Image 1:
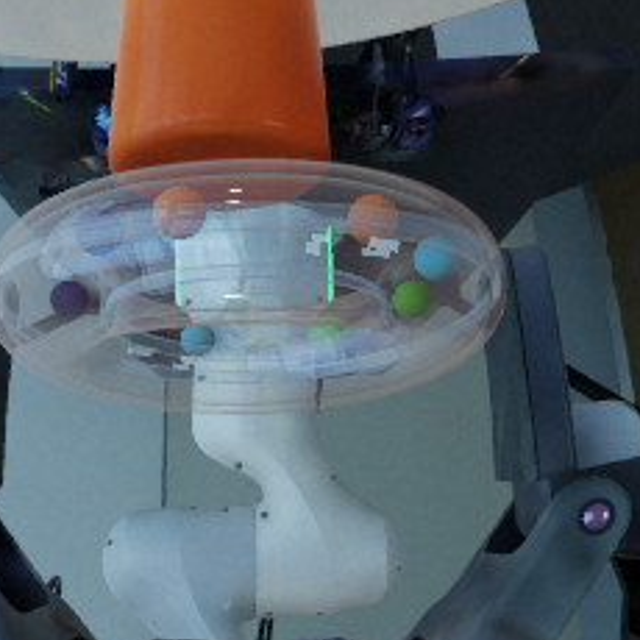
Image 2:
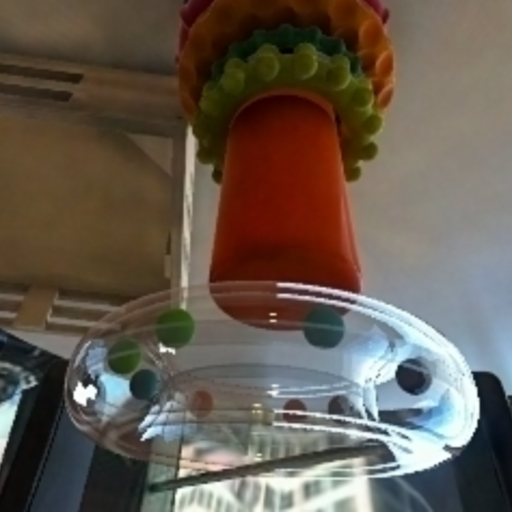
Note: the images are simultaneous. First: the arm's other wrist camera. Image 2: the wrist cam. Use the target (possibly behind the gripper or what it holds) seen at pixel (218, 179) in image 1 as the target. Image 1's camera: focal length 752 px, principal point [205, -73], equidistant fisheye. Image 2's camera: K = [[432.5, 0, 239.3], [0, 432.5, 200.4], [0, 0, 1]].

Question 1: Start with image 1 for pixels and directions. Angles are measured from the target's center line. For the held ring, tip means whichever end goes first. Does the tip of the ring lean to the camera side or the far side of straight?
It leans to the far side, by 6°.

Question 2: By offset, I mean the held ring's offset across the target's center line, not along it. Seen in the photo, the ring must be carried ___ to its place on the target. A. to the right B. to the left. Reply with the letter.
B

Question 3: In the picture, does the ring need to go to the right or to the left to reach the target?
It needs to go to the left.

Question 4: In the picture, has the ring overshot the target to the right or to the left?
It has overshot to the right.
